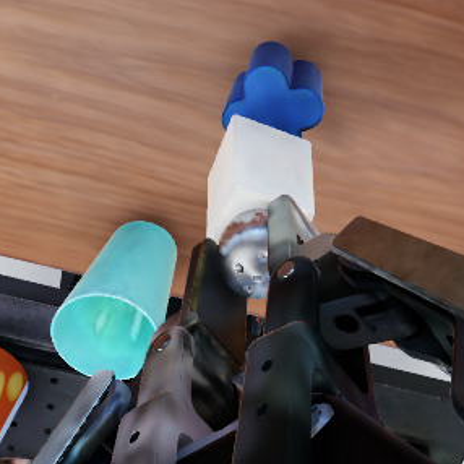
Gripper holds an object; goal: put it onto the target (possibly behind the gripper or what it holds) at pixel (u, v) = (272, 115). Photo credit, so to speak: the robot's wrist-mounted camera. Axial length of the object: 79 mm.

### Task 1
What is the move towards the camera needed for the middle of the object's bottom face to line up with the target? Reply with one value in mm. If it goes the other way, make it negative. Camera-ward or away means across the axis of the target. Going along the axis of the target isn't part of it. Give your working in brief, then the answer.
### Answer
Leading end at (259, 159), target at (272, 115)
Gap along the axis ≈ 8.8 mm
Pushed straight on, it lands at (260, 150)
Its miss has a component of 36.5 px away from the camera
Scale that way ≈ 2.15 px/mm
Offset = 36.5 / 2.15 = 17.0 mm
=> 17.0
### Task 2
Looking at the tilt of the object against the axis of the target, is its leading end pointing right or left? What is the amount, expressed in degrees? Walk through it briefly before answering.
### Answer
Leading end at (259, 159)
50 mm back along its center line: (258, 223)
If it were straight, that would be at (248, 226)
The difference has a component of 9.7 px right
At about 2.99 px/mm, that's 9.7 / 2.99 = 3.2 mm
Its tail end leans asin(3.2 / 50) = 4° that way, so its leading end points left
=> 4° left
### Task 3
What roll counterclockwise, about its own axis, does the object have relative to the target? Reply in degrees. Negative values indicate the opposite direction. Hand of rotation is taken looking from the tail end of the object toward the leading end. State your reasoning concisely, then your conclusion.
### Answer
Across its leading end, its midline runs from (220, 145) to (297, 173)
Matched to the target, that would run from (223, 139) to (293, 179)
So it's rolled about 11° counterclockwise
=> 11
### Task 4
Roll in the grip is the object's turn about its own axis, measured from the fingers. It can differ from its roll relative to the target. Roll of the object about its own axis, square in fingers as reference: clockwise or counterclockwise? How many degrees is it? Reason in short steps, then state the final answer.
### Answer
Across its leading end, its midline runs from (220, 145) to (297, 173)
Square in the fingers, that would run from (235, 127) to (282, 190)
So it's rolled about 34° counterclockwise
=> 34° counterclockwise
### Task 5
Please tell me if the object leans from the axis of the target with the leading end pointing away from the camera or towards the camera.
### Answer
Away
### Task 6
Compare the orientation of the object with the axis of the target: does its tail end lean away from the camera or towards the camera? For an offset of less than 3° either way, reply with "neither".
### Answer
neither
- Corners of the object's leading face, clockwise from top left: (233, 112), (312, 140), (283, 204), (207, 178)
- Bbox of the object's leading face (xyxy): [207, 112, 312, 204]
